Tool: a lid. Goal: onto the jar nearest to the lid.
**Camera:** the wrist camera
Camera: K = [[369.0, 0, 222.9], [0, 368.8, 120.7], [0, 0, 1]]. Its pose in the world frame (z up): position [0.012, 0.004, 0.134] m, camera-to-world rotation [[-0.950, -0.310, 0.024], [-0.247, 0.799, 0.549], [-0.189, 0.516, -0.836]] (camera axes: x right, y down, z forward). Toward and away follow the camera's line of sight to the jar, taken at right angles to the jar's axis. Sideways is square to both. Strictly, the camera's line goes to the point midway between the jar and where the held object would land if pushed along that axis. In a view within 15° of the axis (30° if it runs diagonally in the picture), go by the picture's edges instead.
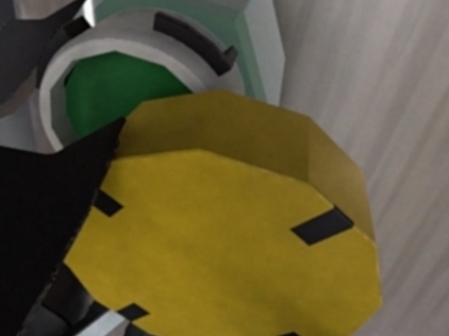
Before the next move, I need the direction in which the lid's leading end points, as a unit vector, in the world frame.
[0.02, -0.05, -1.00]

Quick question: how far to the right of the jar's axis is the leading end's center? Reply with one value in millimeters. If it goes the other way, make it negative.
26.4

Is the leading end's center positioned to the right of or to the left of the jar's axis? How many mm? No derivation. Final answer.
Right, 26.4 mm

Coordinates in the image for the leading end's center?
(225, 207)

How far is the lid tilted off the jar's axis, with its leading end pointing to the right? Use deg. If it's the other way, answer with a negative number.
-1.4

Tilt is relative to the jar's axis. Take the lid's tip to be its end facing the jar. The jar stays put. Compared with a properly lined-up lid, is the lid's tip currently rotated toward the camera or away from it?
The tip is rotated 2.9° toward the camera.

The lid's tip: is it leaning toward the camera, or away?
toward

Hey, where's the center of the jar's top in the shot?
(130, 134)

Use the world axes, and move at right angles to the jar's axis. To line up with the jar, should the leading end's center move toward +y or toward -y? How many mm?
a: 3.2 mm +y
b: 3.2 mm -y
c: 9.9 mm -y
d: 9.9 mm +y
c

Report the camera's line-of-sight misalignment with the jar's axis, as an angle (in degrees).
41.8°

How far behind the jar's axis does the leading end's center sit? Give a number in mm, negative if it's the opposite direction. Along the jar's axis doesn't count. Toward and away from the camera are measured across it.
6.3

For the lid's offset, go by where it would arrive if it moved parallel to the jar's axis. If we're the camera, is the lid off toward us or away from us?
away from us

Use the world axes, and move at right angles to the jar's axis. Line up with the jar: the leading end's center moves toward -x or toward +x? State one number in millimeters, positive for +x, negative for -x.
25.2

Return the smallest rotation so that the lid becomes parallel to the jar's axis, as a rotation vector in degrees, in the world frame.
[3, 1, 0]

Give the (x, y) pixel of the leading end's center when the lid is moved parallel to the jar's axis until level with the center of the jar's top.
(227, 200)

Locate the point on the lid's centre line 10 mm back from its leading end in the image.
(216, 243)

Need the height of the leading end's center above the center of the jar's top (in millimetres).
2.4 mm

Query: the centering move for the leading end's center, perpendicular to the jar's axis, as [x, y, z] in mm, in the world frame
[25.2, -9.9, 0.0]
